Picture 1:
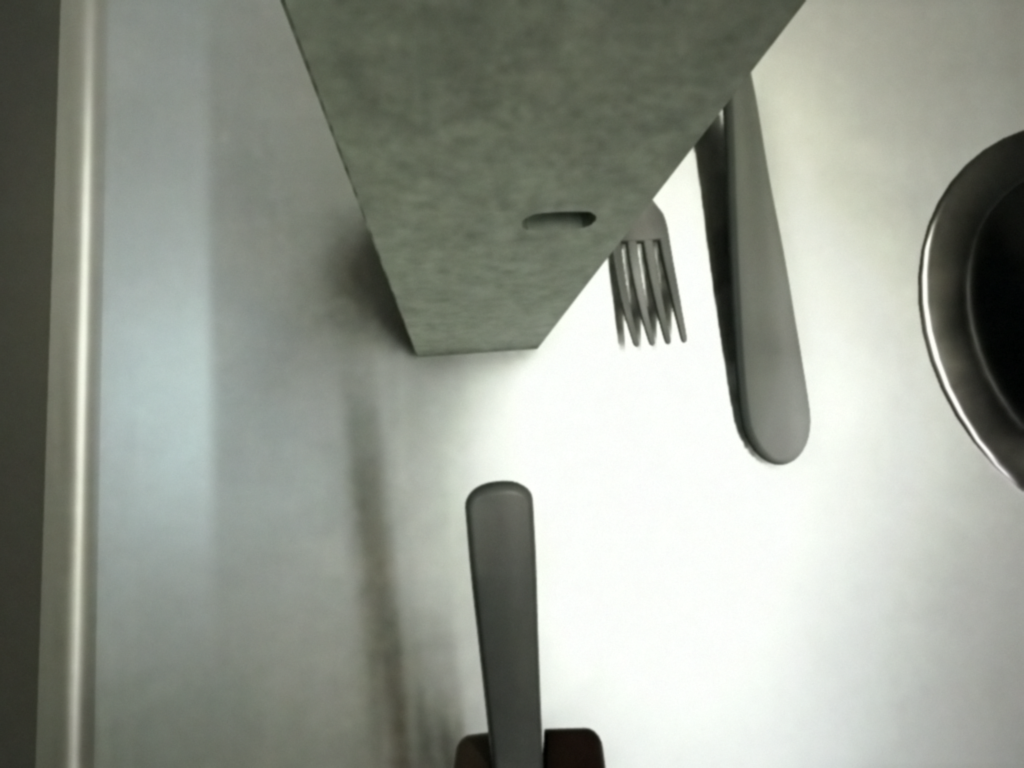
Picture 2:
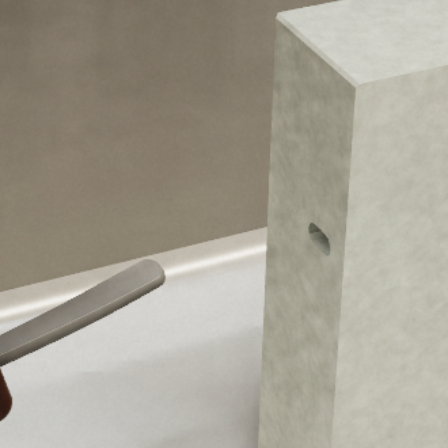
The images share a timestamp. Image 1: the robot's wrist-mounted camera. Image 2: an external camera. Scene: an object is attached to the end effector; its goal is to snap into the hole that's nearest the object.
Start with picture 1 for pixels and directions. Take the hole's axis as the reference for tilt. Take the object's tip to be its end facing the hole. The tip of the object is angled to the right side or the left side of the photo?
It is angled to the right side.

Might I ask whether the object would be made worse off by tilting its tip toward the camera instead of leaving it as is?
Yes

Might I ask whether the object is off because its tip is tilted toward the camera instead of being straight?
Yes

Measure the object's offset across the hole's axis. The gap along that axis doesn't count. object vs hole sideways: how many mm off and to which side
9 mm, left

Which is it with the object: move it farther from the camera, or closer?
Move it closer to the camera, 3 mm.

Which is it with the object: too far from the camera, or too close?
Too far from the camera, 3 mm.

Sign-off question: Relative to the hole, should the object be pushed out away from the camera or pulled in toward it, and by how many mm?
In toward the camera, 3 mm
